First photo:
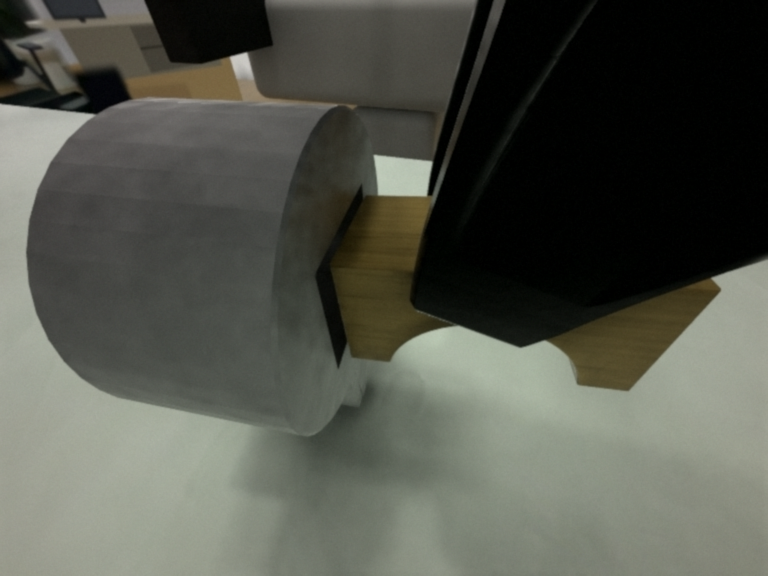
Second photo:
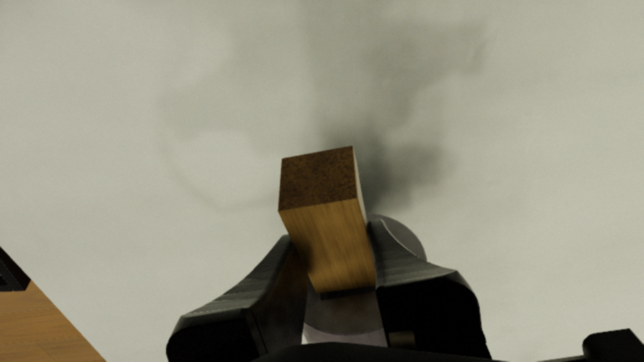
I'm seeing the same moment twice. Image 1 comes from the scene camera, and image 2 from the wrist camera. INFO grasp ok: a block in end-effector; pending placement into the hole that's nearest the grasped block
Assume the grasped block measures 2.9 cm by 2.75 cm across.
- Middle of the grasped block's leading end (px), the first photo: (358, 274)
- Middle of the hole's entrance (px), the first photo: (350, 276)
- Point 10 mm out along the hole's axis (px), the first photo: (392, 281)
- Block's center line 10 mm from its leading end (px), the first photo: (399, 277)
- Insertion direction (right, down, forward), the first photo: [-0.98, -0.12, 0.14]
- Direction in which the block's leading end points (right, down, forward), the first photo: [-0.98, -0.08, 0.18]
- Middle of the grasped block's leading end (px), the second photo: (346, 262)
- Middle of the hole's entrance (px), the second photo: (352, 266)
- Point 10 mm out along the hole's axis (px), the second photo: (348, 252)
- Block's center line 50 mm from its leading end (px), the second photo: (321, 191)
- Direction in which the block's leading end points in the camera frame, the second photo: [0.23, 0.68, 0.70]
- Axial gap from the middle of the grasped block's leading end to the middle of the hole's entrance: 1 mm
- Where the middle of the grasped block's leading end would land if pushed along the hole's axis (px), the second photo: (346, 264)
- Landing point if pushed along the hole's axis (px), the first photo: (353, 274)
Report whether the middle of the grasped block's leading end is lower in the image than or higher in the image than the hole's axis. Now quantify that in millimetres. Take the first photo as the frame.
Higher, 1 mm
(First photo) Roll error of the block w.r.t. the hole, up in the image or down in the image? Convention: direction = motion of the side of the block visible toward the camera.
Up
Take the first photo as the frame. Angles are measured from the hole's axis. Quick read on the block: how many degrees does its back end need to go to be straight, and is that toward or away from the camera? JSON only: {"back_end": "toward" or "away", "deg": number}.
{"back_end": "away", "deg": 2}
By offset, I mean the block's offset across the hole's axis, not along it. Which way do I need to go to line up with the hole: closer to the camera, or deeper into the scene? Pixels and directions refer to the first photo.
Closer to the camera.
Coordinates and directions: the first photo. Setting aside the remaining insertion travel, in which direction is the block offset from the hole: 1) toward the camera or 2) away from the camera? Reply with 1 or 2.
2
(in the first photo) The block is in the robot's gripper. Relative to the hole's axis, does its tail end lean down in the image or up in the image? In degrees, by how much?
Up, 3°
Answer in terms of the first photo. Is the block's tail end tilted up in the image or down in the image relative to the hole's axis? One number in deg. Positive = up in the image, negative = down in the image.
3
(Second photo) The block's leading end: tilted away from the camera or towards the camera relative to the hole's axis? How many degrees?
Away, 4°
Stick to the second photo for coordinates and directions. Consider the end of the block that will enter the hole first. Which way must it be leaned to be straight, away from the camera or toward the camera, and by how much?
Toward the camera, 4°
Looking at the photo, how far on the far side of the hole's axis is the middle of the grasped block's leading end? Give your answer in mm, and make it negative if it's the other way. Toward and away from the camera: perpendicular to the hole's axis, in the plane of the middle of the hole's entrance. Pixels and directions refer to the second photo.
2
